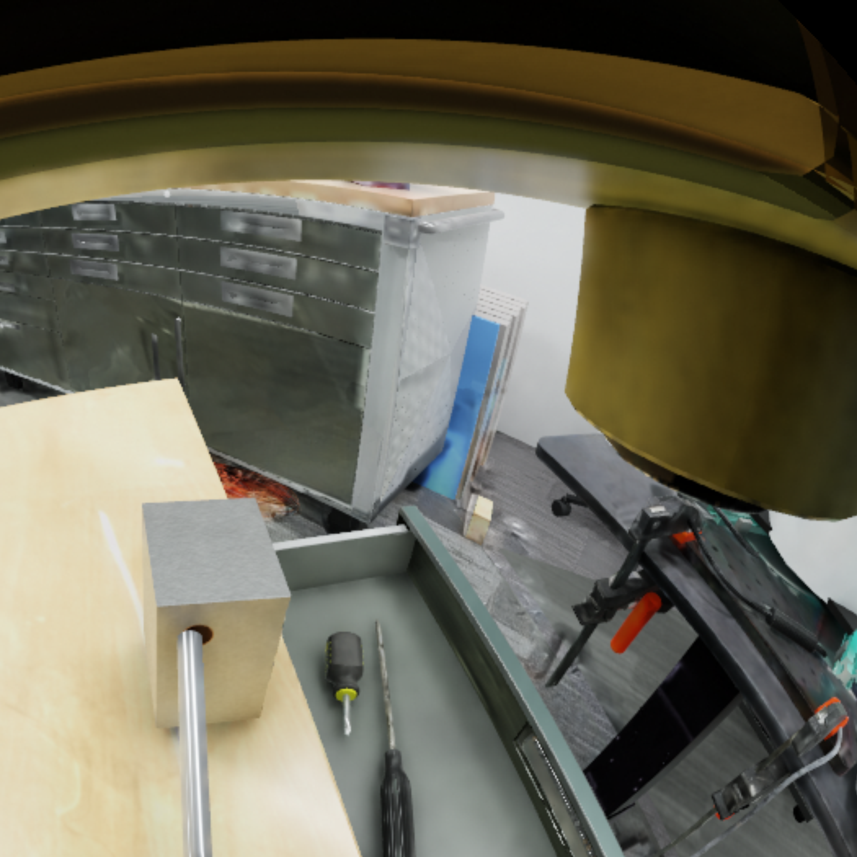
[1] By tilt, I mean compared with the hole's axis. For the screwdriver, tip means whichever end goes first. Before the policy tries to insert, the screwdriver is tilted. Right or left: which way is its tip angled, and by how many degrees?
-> Right, 8 degrees

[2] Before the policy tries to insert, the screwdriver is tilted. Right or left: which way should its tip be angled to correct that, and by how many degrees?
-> Left, 8 degrees

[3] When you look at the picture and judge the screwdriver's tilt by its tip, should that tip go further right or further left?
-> The tip should go further left.

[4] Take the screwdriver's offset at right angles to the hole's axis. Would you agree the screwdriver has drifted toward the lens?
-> Yes

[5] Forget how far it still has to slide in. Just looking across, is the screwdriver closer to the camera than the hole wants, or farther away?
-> closer

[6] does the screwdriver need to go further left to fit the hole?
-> no

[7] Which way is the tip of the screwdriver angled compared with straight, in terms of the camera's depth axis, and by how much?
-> Toward the camera, 8°
